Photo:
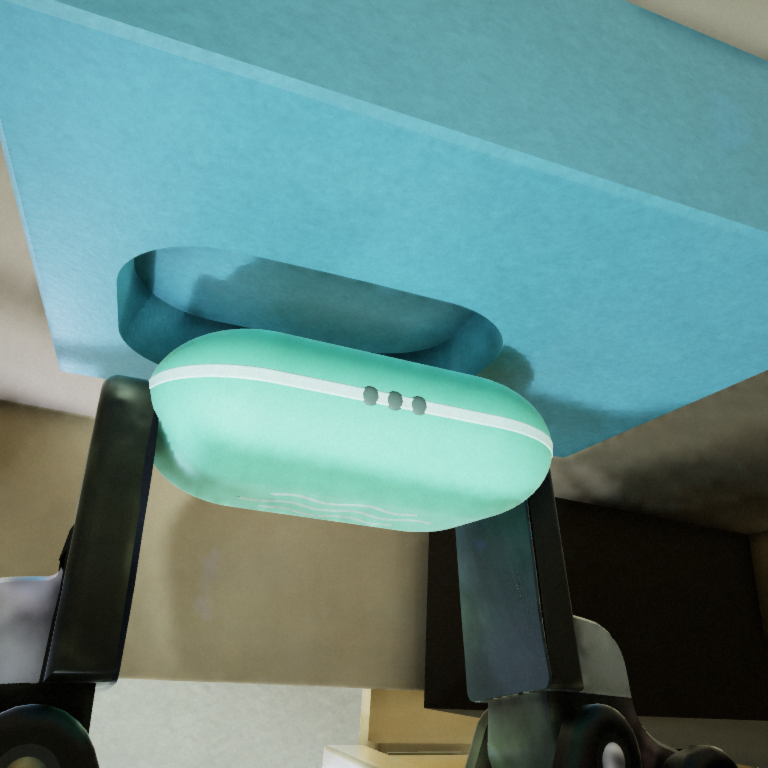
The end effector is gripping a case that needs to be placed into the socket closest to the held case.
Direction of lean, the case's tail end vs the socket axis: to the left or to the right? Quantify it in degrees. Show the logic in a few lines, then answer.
Leading end at [351, 381]
20 mm back along its center line: [338, 502]
If it were straight, that would be at [341, 501]
The difference has a component of 3.1 px to the left
At about 6.56 px/mm, that's 3.1 / 6.56 = 0.5 mm
Its tail end leans asin(0.5 / 20) = 1° that way, so its leading end points to the right
Answer: 1 degree left

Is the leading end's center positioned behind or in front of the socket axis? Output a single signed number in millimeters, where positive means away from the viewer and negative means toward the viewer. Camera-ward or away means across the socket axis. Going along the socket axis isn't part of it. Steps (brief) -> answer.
Leading end at [351, 381], socket at [308, 345]
Gap along the axis ≈ 7.2 mm
Pushed straight in, it lands at [354, 342]
Its miss has a component of 8.0 px toward the viewer
Scale that way ≈ 2.59 px/mm
Offset = 8.0 / 2.59 = 3.1 mm
Answer: -3.1

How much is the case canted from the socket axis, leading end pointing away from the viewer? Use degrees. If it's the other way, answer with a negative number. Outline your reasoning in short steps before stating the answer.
If it were straight, the case would be seen about 67° from end-on
It's seen about 68° from end-on
Its tail end leans 68 - 67 = 1° away from the viewer, so its leading end points toward the viewer
Answer: -1
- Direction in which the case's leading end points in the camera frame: [0.08, -0.93, 0.37]
